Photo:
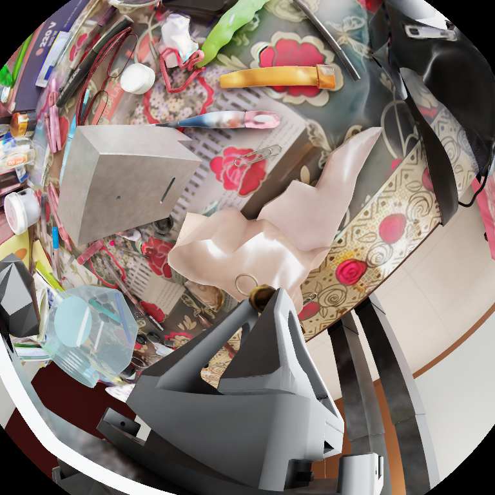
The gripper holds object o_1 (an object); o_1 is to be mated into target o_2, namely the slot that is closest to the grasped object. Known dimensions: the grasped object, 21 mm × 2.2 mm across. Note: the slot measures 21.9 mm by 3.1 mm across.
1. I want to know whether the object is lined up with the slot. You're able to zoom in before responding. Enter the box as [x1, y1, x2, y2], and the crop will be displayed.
[110, 140, 340, 370]
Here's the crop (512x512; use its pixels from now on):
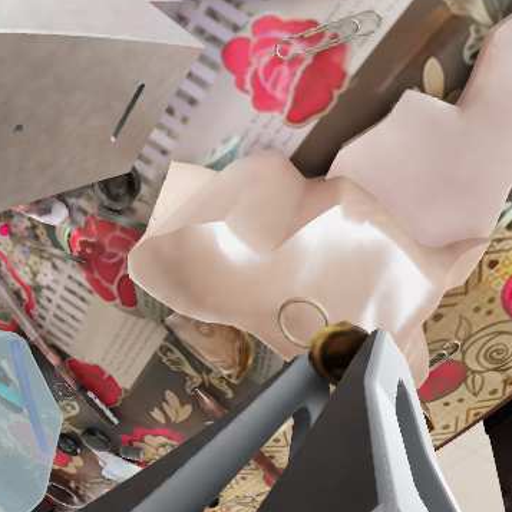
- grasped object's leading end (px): [282, 304]
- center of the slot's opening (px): [126, 113]
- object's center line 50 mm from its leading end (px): [419, 418]
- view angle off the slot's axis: 61°
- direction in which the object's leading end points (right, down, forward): [-0.76, -0.65, 0.09]
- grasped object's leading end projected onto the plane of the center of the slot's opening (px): [105, 135]
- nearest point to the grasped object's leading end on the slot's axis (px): [305, 279]
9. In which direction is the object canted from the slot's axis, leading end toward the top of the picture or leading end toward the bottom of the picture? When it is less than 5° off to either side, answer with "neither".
neither
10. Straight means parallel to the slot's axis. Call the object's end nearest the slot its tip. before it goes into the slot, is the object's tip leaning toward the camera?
no
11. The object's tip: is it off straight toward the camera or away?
Away, by 3°.
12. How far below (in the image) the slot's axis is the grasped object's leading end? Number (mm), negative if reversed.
9.2
